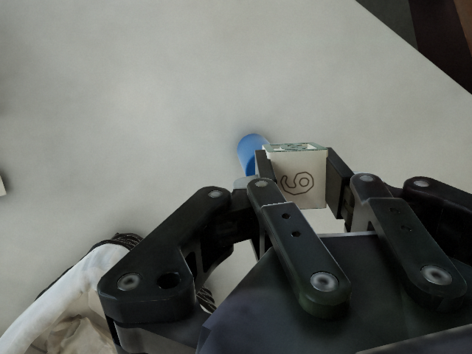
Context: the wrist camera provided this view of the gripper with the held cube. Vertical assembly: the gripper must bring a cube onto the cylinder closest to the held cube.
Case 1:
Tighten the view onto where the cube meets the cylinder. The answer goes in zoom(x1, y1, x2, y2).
zoom(210, 90, 340, 220)
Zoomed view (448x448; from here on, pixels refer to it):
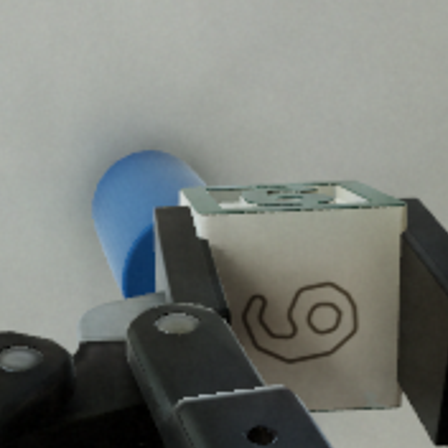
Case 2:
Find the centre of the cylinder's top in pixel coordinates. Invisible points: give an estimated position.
[192, 278]
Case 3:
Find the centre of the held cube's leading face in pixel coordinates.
[266, 271]
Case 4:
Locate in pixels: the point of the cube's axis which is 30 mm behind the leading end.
[303, 313]
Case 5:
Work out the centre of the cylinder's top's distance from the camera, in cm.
21.7 cm
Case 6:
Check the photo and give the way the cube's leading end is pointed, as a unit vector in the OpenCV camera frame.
[-0.01, -0.23, 0.97]
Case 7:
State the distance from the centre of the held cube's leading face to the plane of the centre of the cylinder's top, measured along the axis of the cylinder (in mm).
32.4 mm
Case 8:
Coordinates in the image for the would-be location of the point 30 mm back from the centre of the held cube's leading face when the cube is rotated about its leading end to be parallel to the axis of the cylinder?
[321, 335]
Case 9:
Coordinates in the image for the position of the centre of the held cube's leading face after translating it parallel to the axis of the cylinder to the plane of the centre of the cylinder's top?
[224, 221]
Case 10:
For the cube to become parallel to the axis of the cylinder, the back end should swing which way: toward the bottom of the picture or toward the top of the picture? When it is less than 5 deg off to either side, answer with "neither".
down
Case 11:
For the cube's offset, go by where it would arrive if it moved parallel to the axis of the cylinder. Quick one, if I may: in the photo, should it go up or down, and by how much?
Down, 11.8 mm
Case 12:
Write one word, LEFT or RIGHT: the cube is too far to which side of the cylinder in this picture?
RIGHT
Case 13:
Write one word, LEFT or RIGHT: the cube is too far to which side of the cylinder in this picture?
RIGHT
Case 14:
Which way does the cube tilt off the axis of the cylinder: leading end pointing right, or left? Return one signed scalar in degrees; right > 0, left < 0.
5
